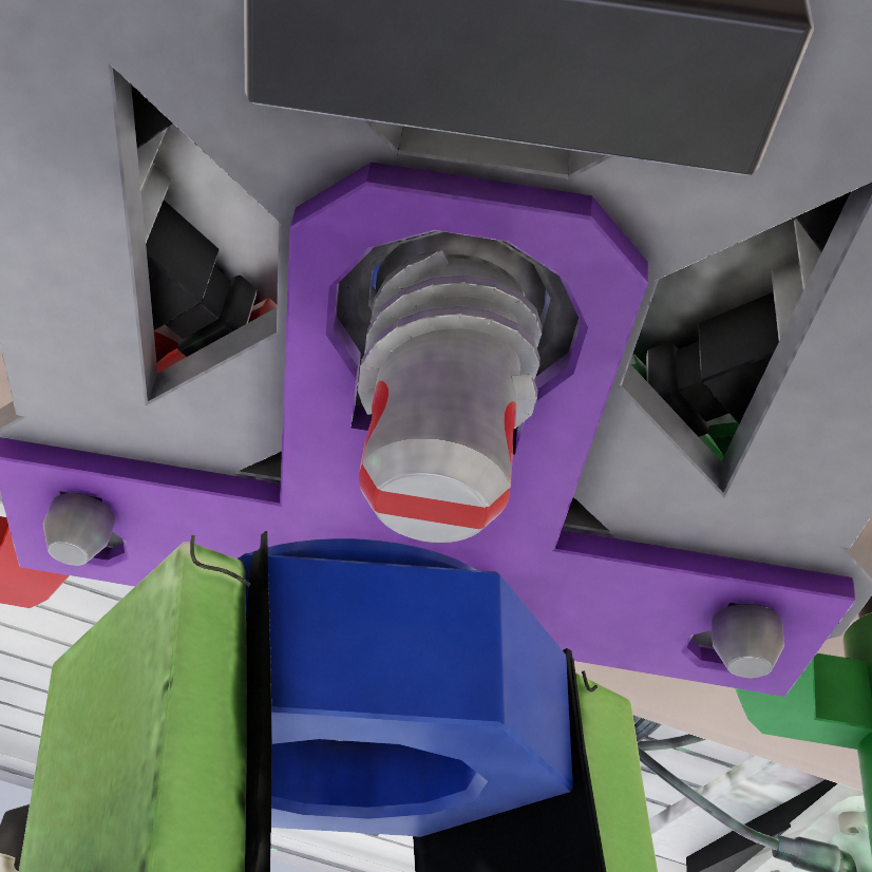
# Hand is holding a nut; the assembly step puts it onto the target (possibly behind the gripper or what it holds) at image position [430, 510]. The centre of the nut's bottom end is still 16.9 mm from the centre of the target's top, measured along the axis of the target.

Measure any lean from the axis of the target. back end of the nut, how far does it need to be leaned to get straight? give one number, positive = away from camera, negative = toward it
-8°
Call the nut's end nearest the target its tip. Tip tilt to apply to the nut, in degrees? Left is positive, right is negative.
-7°
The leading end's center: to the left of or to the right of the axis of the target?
left
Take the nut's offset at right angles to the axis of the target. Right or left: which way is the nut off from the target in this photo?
It's off to the left.
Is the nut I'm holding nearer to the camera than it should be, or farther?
It's nearer than it should be.
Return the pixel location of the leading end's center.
(353, 601)
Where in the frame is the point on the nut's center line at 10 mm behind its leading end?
(349, 711)
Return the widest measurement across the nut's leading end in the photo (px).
312 px
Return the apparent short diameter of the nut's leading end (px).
127 px
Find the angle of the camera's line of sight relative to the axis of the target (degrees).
54°
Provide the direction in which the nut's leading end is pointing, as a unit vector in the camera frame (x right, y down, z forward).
[0.04, -0.83, 0.56]
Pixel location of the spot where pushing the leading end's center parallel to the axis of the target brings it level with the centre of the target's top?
(379, 455)
